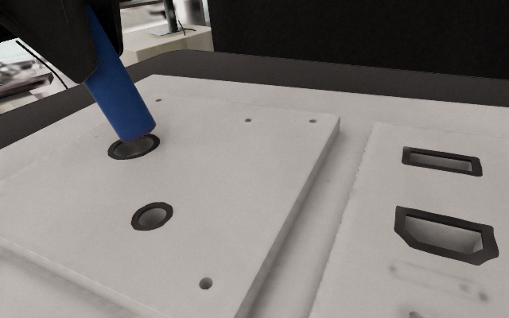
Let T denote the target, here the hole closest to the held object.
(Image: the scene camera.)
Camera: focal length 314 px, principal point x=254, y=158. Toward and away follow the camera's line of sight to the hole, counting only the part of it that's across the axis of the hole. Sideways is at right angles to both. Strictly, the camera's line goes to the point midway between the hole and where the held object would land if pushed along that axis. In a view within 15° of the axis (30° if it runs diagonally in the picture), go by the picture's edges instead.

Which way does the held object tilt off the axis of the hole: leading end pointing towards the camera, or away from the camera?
Towards

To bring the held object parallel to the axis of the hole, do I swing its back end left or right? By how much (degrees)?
Right, 12°
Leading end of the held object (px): x=139, y=132
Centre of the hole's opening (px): x=133, y=145
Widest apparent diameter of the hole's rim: 42 px
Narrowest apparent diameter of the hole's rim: 18 px
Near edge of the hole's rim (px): x=136, y=155
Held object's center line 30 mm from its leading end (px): x=99, y=66
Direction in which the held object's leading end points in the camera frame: [0.33, 0.81, 0.49]
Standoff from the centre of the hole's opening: 5 mm
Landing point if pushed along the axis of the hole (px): x=142, y=143
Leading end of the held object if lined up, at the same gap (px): x=130, y=135
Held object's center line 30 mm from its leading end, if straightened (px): x=117, y=63
